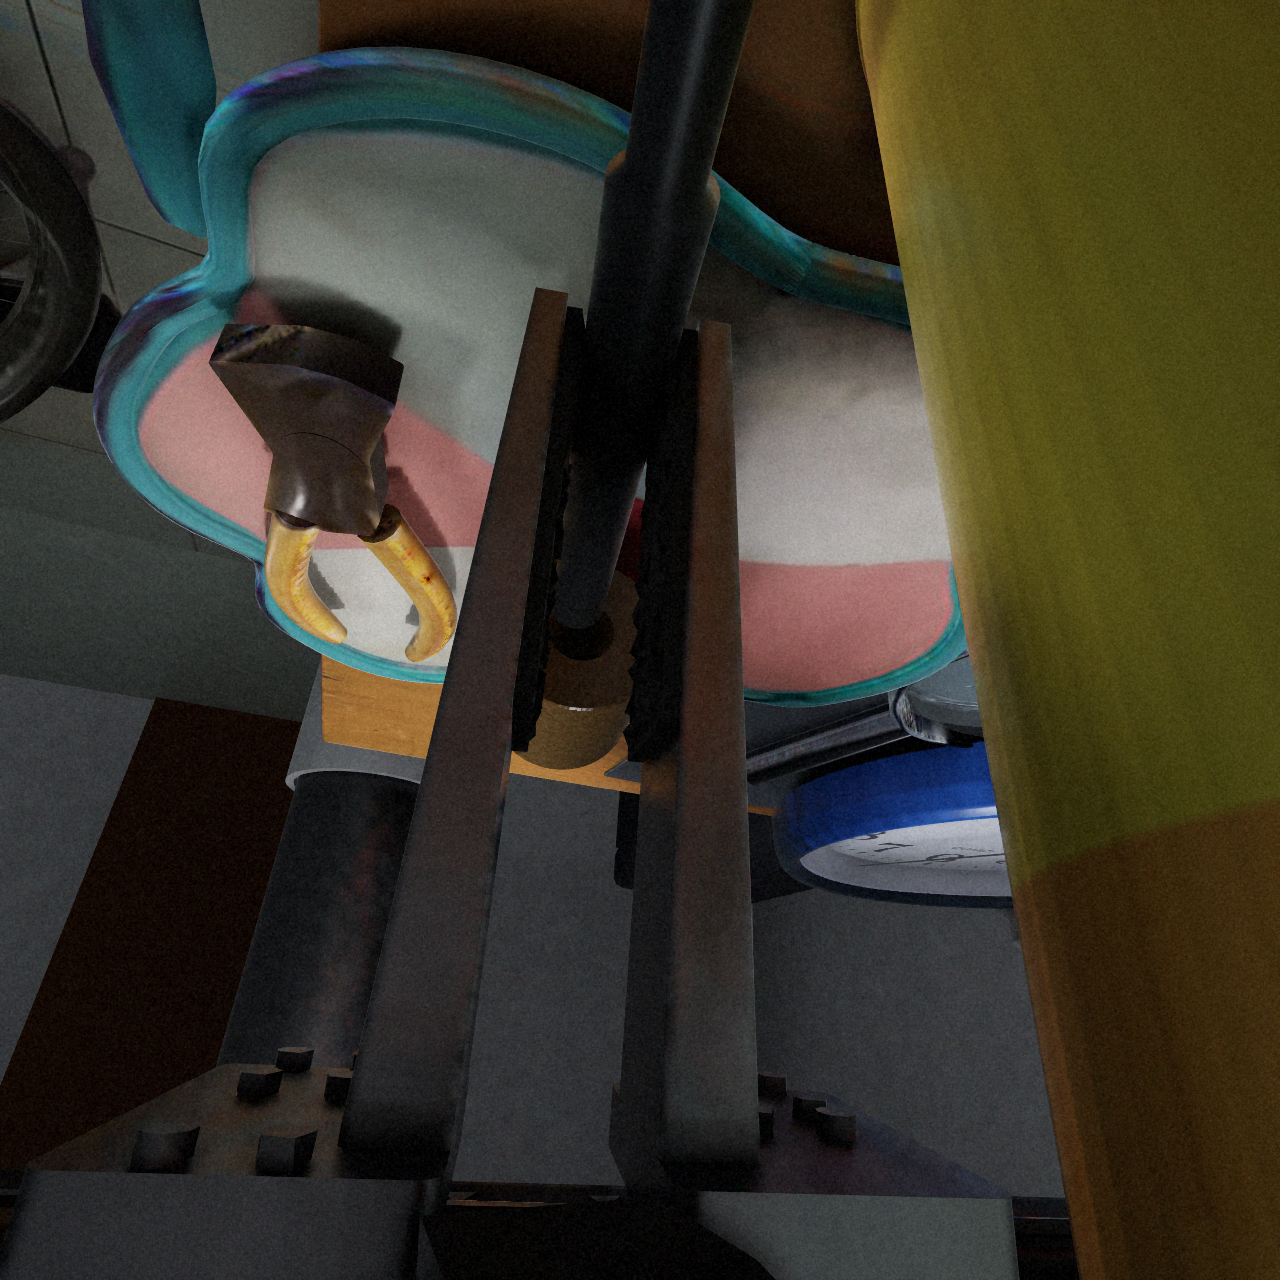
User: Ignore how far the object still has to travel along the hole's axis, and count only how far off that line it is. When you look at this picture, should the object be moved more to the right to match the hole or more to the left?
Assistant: right

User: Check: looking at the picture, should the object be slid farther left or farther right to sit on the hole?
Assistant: Farther right

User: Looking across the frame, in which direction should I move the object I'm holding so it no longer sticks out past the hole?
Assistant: To the right.

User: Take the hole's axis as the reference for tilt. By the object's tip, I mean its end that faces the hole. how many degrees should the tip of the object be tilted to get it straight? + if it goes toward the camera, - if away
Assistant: +5°

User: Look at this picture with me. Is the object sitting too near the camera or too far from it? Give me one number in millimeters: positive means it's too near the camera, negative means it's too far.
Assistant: -1 mm

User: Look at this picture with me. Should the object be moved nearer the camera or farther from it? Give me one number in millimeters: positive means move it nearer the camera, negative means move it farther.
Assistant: +1 mm
